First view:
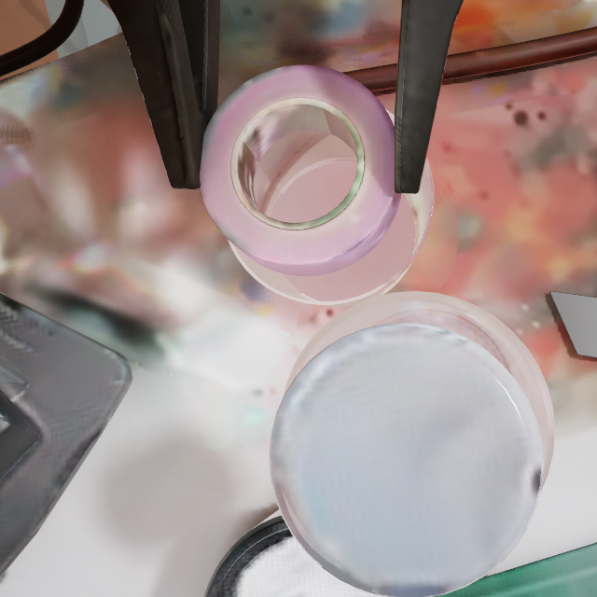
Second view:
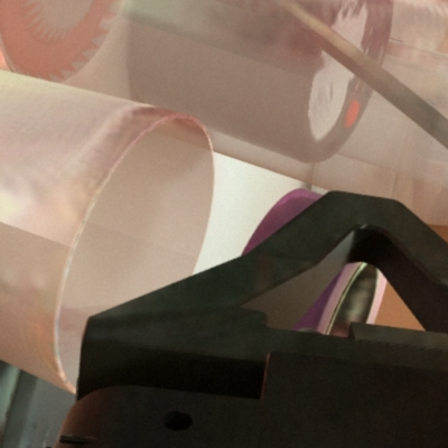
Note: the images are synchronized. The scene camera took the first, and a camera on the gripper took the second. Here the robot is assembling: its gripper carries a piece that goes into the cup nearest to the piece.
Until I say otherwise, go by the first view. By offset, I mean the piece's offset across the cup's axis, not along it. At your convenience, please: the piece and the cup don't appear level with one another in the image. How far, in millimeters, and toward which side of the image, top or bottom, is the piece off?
Toward the bottom, 1.7 mm
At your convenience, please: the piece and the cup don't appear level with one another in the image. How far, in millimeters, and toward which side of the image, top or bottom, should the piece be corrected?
Toward the top, 1.7 mm
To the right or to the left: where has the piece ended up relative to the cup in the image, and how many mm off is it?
To the left, 1.6 mm
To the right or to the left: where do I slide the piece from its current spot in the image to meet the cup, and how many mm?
To the right, 1.6 mm
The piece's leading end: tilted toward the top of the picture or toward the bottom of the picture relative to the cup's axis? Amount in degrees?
Down, 2°
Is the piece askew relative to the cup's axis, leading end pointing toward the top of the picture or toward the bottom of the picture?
Down
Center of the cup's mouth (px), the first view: (325,197)
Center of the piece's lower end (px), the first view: (307,183)
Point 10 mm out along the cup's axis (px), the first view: (321,189)
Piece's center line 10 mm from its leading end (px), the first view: (301,172)
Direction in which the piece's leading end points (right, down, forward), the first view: [0.15, 0.12, 0.98]
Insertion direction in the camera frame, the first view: [0.13, 0.09, 0.99]
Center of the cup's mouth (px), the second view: (144,254)
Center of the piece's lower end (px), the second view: (263,296)
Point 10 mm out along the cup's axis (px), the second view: (192,271)
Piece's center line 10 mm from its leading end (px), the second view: (312,315)
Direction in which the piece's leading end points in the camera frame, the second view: [-0.93, -0.31, 0.21]
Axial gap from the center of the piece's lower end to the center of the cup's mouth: 24.0 mm
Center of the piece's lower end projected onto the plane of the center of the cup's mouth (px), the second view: (148,256)
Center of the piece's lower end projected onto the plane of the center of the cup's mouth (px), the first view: (319,204)
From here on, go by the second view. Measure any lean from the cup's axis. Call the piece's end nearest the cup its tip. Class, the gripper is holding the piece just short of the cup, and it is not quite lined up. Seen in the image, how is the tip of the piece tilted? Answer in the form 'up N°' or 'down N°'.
up 2°
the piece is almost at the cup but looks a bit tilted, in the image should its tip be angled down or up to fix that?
its tip should be angled down.
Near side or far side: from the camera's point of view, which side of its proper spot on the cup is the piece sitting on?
Far side
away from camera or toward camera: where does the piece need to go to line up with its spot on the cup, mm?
toward camera, 2.3 mm
